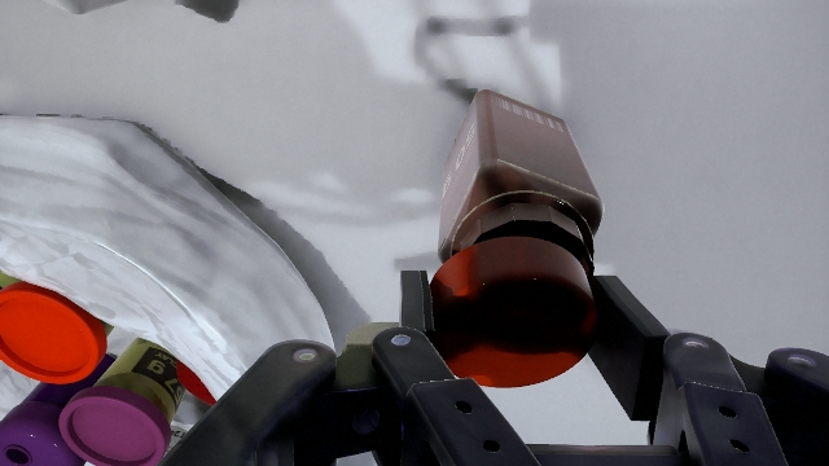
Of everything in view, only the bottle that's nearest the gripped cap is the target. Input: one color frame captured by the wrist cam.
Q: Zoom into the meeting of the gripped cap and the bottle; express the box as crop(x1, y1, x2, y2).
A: crop(330, 126, 670, 466)
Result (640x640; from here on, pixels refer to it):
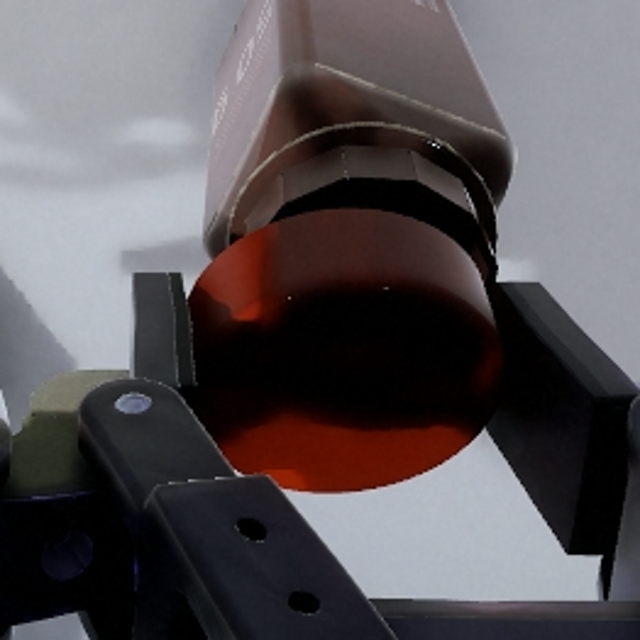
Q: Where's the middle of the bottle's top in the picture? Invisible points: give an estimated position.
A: [367, 288]
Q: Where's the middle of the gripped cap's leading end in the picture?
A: [332, 324]
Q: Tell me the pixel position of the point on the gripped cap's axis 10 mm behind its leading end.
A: [342, 374]
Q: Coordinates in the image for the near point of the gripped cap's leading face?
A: [316, 208]
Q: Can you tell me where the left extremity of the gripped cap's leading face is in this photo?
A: [183, 346]
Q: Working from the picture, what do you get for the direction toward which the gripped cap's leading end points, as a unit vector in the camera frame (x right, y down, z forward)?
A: [-0.01, -0.62, 0.79]
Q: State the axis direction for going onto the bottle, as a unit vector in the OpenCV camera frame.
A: [0.07, -0.48, 0.87]
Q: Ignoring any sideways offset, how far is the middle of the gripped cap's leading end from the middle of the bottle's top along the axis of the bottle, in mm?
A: 6.6 mm
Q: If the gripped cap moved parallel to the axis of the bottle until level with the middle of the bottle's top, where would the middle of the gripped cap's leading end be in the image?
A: [329, 299]
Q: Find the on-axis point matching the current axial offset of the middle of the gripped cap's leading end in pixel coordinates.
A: [371, 313]
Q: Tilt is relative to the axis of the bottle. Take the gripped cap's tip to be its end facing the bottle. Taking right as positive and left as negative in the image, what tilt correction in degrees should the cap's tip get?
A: 3°
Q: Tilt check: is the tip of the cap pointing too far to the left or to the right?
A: left
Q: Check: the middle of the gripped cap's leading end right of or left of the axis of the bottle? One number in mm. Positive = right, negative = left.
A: -5.8
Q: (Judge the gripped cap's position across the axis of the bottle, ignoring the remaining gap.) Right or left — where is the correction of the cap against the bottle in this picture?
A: Right
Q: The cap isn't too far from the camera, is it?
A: Yes, it is.
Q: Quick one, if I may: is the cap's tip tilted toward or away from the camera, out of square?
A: Toward
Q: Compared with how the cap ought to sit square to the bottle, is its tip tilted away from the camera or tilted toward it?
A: Toward it
